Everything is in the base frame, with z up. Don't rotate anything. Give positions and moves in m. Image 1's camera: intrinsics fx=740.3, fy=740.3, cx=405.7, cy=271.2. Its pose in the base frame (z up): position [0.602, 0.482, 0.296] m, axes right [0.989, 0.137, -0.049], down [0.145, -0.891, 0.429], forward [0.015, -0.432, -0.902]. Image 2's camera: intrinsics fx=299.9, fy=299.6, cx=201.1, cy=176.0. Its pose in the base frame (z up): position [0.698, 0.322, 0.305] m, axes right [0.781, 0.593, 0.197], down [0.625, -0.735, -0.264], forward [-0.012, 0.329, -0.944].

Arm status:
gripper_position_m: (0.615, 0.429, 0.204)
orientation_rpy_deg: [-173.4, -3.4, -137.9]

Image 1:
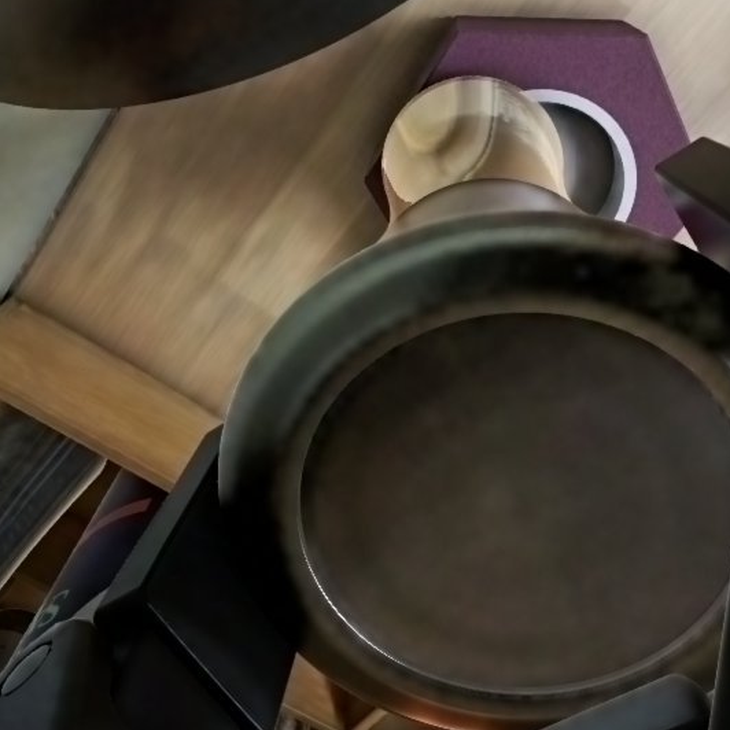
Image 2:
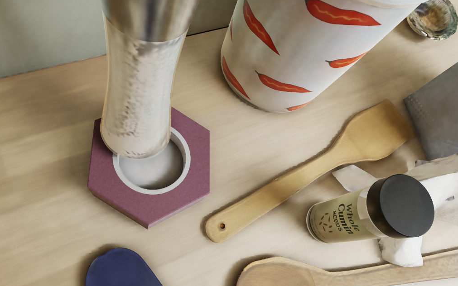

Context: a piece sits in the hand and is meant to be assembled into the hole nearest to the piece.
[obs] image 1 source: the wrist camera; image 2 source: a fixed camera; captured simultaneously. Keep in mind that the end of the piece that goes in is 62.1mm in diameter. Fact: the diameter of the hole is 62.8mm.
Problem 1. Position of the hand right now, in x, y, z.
(0.615, 0.429, 0.204)
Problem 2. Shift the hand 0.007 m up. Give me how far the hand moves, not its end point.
(0.000, 0.000, 0.007)
